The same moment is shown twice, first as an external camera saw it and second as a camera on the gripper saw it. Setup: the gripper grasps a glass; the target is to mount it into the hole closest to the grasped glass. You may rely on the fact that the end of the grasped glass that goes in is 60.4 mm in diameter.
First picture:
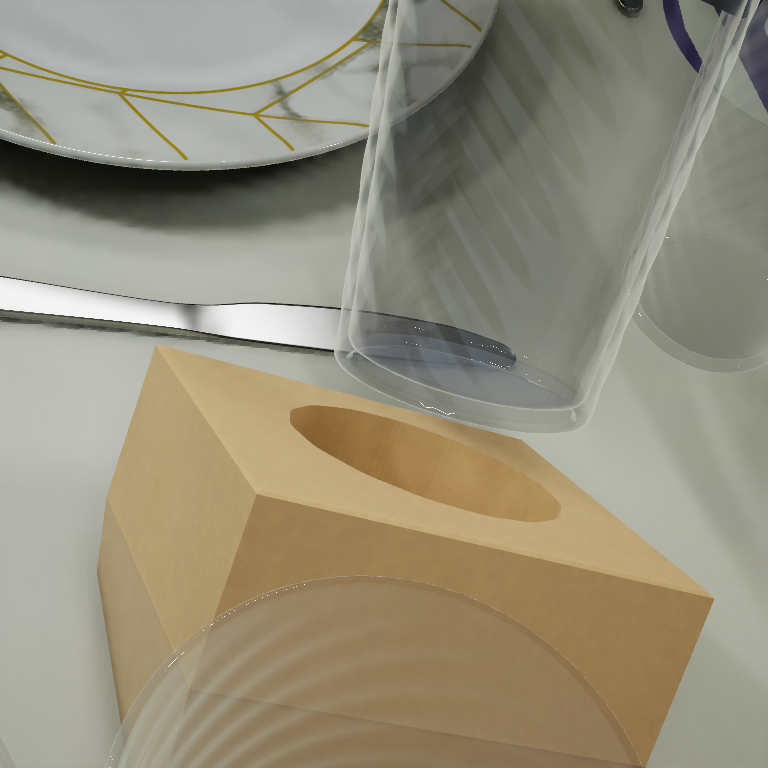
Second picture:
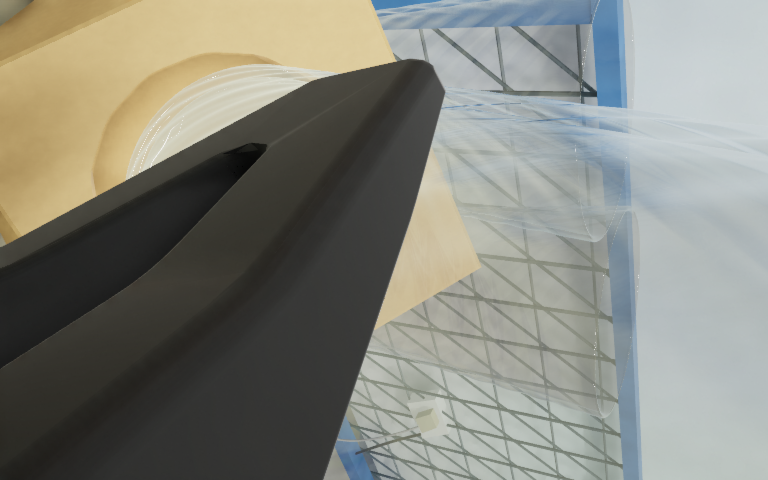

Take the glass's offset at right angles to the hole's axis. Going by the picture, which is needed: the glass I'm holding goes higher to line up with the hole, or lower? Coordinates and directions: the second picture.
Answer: lower

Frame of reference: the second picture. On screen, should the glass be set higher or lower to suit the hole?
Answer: lower

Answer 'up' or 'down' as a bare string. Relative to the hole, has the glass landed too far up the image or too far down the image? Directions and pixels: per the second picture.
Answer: up

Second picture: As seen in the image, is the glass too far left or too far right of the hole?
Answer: Too far right

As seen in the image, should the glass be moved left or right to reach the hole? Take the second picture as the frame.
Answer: Left

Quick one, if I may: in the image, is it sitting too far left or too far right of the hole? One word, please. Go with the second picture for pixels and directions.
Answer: right

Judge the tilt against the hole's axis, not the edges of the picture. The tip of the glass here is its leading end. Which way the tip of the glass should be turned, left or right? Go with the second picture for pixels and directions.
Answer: It should be turned to the right.

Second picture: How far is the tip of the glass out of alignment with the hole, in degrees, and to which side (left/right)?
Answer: 4 degrees, left

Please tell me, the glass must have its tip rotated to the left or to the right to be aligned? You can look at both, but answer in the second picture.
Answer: To the right.

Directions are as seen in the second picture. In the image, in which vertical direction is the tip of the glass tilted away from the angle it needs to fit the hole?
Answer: Up
